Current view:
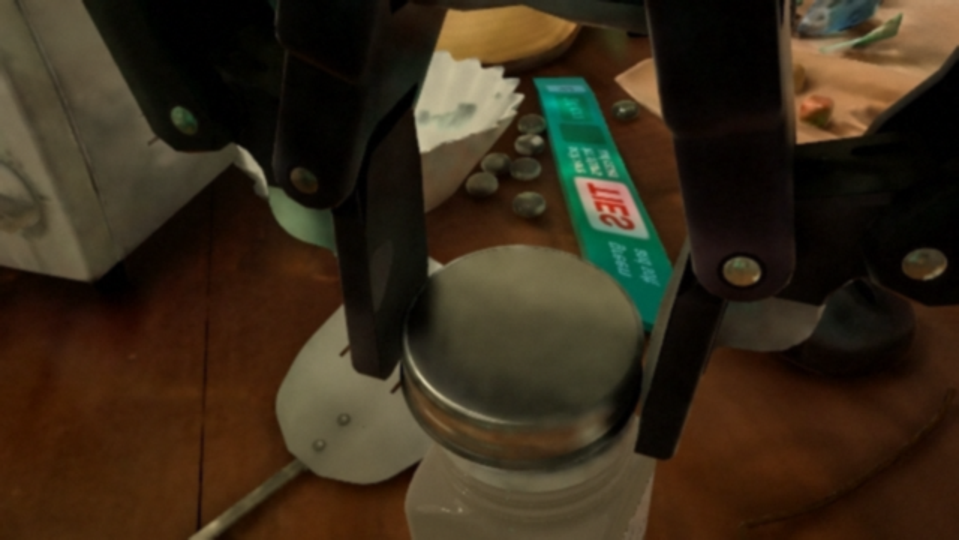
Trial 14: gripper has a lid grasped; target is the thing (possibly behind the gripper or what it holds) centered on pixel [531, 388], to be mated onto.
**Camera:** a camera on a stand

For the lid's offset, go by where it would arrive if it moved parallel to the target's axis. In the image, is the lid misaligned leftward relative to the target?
Yes
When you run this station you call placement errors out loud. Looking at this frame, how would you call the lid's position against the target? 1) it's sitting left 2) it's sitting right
1
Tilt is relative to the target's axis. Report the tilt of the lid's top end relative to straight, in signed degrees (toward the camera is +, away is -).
+6°
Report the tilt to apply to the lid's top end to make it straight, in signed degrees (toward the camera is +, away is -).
-6°
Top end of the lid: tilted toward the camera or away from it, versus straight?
Toward
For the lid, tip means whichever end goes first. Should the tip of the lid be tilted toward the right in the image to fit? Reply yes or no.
yes
